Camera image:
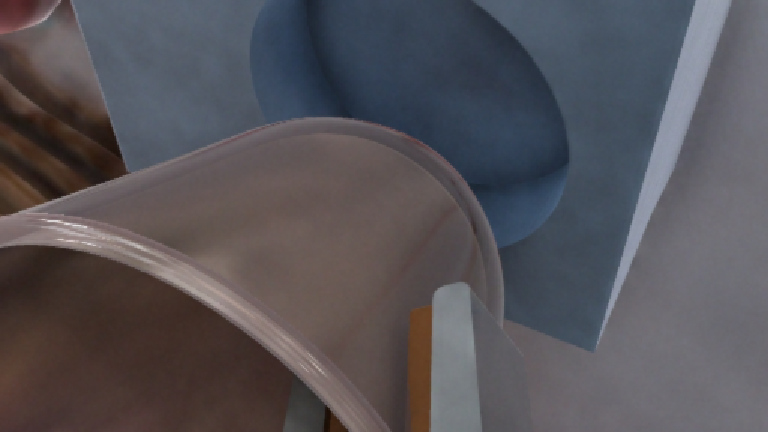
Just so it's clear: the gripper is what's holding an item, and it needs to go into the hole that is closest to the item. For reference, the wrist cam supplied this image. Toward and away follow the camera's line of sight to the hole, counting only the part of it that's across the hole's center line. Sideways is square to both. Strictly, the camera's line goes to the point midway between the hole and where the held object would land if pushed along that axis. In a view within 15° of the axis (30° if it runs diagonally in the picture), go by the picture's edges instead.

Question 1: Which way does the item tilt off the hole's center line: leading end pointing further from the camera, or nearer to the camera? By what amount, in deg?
14° further
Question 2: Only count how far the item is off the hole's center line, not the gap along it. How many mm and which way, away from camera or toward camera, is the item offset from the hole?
16.0 mm away from the camera.
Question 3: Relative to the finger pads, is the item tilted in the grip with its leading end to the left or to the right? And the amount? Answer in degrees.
10° right
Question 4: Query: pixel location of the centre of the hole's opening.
(398, 123)
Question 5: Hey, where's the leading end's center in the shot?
(380, 229)
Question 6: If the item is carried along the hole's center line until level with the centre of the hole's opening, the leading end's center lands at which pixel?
(399, 201)
